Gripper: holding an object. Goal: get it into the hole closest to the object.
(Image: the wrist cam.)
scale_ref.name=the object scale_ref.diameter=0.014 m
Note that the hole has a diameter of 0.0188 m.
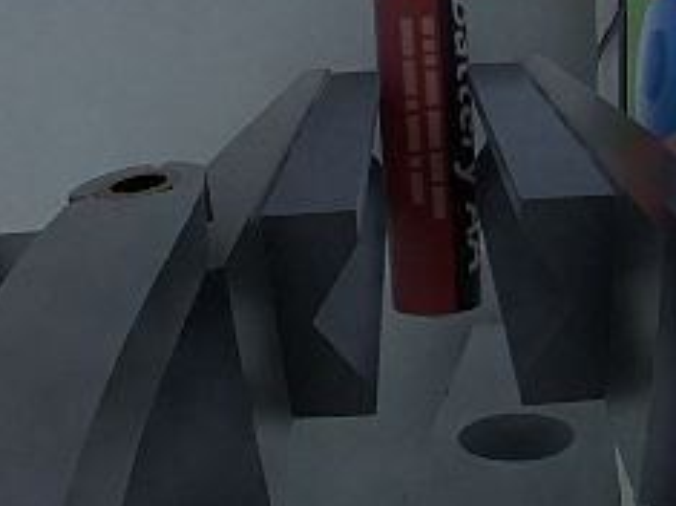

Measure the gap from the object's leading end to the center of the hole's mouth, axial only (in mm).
21

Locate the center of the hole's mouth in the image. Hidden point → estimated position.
(516, 435)

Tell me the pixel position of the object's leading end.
(437, 314)

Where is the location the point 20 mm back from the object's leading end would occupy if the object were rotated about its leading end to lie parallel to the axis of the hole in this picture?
(430, 185)

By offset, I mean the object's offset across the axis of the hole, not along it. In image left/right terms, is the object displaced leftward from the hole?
Yes

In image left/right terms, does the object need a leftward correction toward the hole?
No

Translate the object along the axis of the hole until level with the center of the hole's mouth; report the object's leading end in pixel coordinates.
(444, 438)

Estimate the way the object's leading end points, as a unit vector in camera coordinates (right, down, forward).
[0.06, 0.99, 0.10]

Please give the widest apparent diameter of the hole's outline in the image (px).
117

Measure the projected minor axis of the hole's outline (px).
49

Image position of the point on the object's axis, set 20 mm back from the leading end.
(430, 184)

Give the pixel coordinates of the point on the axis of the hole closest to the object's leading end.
(513, 311)

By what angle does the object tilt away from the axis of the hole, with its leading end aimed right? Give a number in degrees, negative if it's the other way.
0

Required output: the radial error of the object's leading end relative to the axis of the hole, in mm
12
